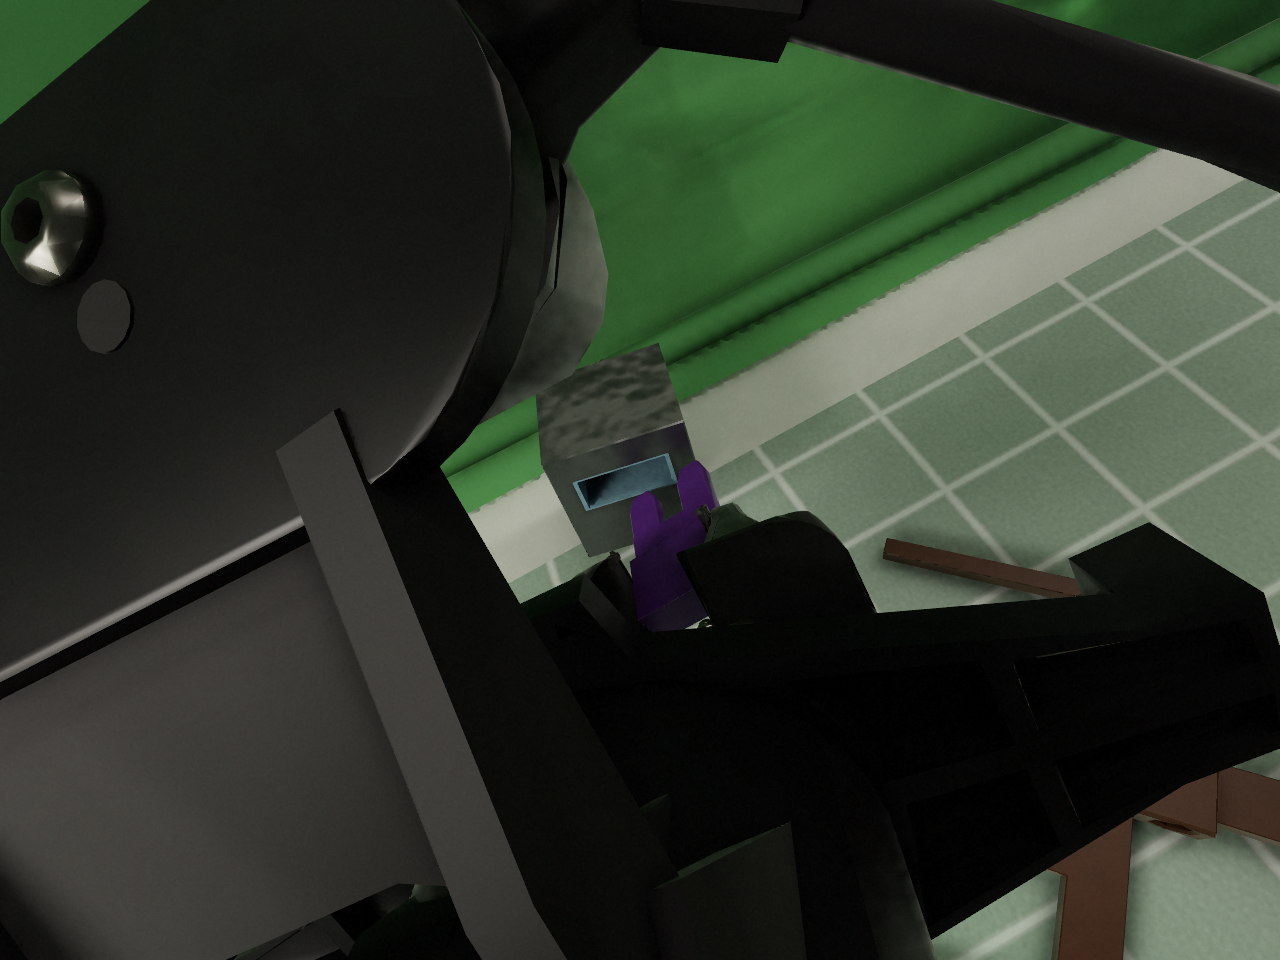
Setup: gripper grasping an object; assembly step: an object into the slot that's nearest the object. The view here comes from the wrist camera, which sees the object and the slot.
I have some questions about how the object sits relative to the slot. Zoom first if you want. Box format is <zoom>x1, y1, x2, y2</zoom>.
<zoom>550, 400, 850, 700</zoom>
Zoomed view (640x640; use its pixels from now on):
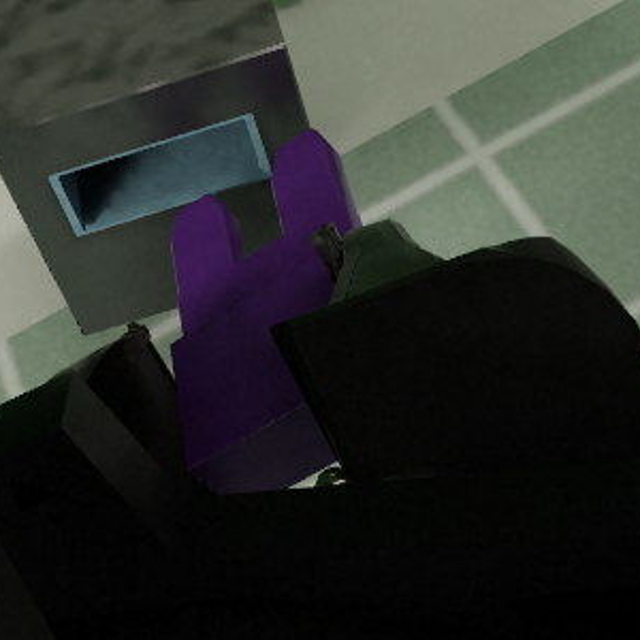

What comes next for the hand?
Swing the object's back end 5° to the far side, pivoting on its leading end. Twist it 20° clockwise, as seen from its back end. Move the object 11.5 mm left. Then push it straight in.

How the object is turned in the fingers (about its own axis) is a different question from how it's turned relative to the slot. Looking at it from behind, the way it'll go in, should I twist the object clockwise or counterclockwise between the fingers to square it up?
clockwise

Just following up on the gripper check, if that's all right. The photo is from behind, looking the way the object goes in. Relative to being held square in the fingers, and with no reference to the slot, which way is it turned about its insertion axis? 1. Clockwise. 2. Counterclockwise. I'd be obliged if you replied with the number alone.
2

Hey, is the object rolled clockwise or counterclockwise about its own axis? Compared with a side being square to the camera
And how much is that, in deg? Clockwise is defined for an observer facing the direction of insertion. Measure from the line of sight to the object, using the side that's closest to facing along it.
Counterclockwise, 25°
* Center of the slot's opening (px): (162, 176)
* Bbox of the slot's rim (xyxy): [57, 118, 264, 232]
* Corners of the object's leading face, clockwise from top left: (169, 212), (313, 121), (329, 139), (186, 229)
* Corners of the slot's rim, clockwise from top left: (57, 176), (244, 118), (264, 176), (83, 232)
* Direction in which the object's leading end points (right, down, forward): [-0.11, -0.62, 0.77]
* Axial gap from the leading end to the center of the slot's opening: 4.2 mm
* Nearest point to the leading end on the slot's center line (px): (166, 197)
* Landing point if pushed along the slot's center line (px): (243, 155)
